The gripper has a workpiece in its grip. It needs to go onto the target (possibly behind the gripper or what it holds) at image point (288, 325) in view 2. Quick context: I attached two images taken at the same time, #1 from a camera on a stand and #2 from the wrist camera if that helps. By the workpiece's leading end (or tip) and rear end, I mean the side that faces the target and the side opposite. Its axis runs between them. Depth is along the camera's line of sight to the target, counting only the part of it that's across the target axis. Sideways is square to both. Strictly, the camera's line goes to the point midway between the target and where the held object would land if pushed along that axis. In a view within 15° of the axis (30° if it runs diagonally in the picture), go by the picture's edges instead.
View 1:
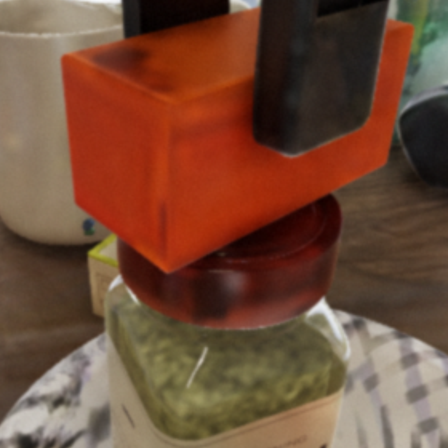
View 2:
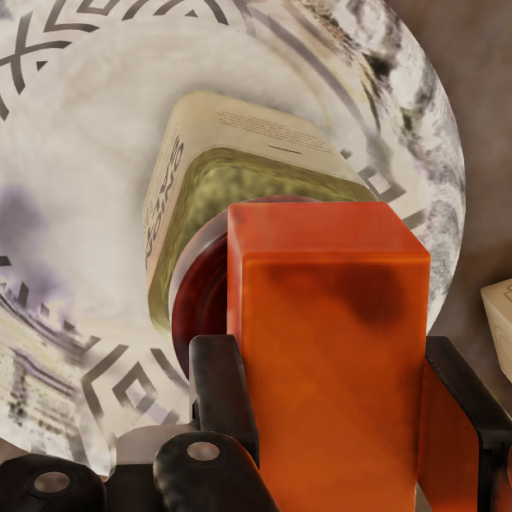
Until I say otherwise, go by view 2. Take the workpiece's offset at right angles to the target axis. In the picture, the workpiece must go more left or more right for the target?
More left
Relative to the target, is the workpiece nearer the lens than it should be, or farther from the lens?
Farther
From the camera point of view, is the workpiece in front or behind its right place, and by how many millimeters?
Behind, 5.9 mm
